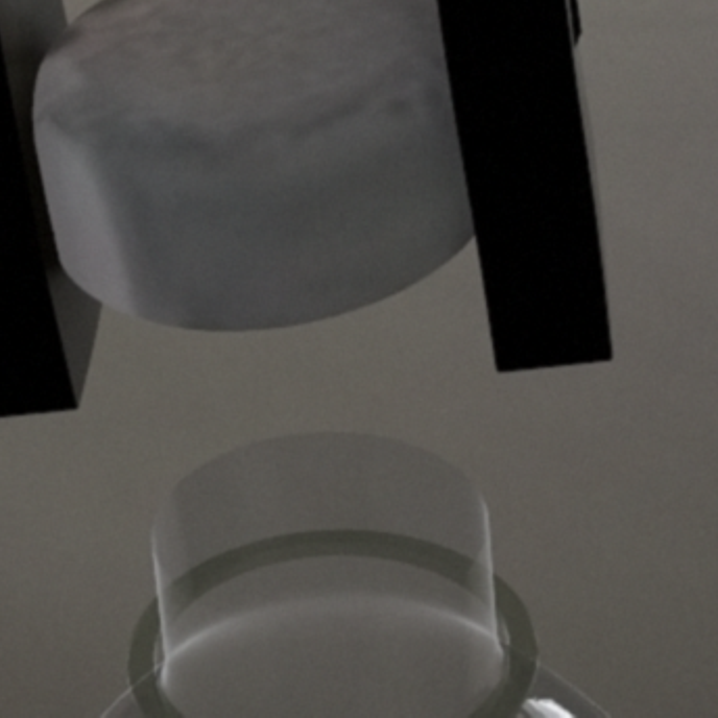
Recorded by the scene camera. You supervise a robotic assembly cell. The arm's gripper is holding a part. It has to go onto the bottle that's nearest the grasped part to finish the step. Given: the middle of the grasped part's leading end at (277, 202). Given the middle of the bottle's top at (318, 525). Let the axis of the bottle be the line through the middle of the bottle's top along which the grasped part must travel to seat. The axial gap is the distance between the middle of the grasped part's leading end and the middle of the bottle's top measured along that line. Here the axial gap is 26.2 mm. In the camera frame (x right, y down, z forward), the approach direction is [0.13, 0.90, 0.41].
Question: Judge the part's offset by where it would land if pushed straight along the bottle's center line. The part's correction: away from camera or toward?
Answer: Away from the camera.

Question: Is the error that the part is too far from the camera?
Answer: No
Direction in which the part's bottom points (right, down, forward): [0.22, 0.87, 0.45]

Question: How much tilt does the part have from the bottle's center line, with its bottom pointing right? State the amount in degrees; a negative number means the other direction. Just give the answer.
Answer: +5

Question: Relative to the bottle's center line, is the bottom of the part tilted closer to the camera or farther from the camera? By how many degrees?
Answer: 3 degrees farther
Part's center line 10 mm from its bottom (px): (249, 66)
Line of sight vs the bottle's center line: 55 degrees

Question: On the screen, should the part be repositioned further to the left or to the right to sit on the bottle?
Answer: It should be repositioned further to the right.

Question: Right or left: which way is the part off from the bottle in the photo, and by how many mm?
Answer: Left, 0.8 mm
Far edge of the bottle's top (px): (309, 431)
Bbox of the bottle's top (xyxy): [150, 431, 488, 627]
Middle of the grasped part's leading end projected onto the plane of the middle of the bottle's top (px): (309, 548)
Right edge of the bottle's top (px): (489, 512)
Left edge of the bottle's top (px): (149, 537)
